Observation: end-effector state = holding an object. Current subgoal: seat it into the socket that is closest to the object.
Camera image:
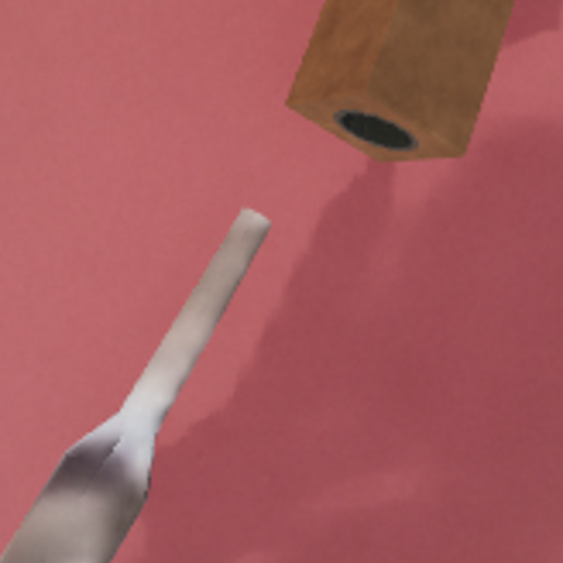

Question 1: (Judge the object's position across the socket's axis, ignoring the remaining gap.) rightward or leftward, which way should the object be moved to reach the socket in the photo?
rightward

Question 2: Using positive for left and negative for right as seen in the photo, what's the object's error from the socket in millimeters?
+9.7 mm

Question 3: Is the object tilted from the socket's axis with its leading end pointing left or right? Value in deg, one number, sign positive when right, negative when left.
8

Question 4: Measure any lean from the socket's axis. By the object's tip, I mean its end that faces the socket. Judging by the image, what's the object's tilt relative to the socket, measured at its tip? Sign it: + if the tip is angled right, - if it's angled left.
8°
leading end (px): (257, 216)
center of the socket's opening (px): (376, 131)
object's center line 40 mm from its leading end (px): (85, 511)
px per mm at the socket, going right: 8.2
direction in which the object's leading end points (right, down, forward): [0.50, -0.84, 0.19]
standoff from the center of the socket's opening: 15.4 mm
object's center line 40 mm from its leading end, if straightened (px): (127, 533)
